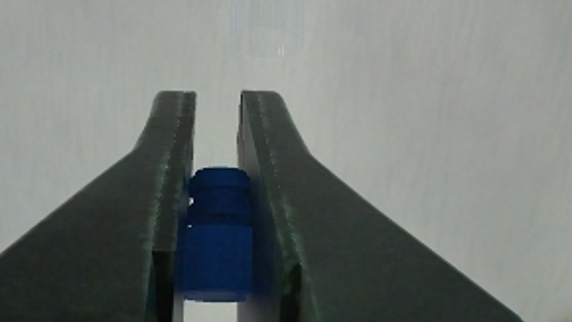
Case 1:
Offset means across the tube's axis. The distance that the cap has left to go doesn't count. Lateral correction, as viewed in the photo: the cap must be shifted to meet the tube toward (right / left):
Right
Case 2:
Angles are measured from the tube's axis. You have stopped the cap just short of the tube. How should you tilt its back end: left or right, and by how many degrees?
Left, 2°
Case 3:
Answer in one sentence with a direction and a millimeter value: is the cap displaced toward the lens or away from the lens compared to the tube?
It is displaced 2.9 mm away from the lens.
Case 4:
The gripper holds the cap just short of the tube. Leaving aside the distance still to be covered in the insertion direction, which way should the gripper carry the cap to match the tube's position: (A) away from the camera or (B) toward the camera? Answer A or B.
B
